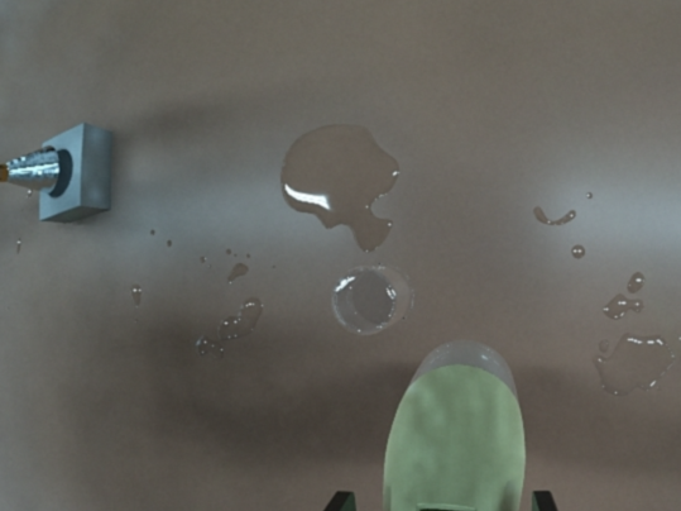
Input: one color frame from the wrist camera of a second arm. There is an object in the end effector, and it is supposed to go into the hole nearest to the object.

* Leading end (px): (48,169)
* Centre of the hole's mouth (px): (58,173)
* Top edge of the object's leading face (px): (50,145)
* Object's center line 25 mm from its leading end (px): (27,170)
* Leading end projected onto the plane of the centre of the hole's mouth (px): (52,170)
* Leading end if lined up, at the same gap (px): (53,172)
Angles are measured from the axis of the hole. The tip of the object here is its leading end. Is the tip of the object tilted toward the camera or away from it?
toward
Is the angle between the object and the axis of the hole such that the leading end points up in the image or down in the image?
Up
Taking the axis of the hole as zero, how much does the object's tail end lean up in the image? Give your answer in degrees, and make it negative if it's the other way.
-11
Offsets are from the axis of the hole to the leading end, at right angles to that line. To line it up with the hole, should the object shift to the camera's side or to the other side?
the camera's side
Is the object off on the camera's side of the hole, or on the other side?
the other side
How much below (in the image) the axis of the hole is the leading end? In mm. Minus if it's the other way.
-2
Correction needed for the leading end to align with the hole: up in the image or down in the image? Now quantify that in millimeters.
2 mm down
